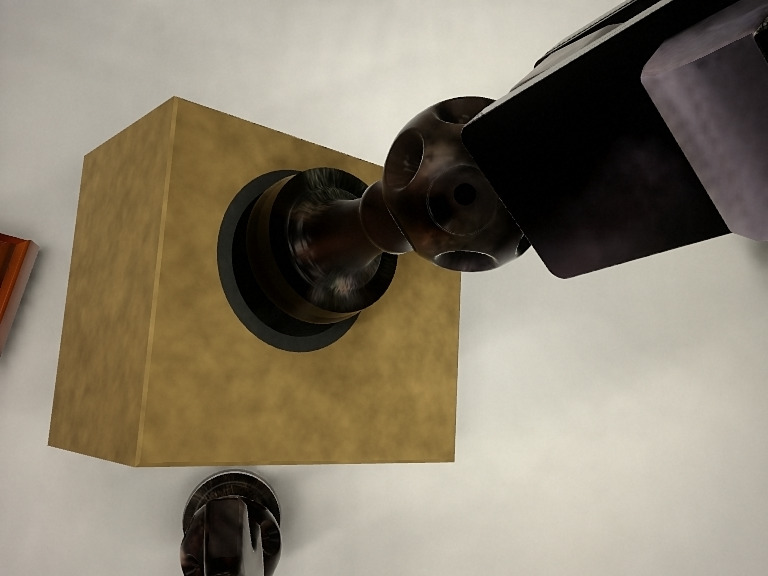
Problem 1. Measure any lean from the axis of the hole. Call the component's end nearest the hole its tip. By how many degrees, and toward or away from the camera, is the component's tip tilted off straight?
4 degrees, away from the camera.
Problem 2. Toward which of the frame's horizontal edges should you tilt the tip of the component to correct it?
Toward the top edge
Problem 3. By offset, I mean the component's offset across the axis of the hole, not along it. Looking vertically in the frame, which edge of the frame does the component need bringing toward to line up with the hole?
The bottom edge
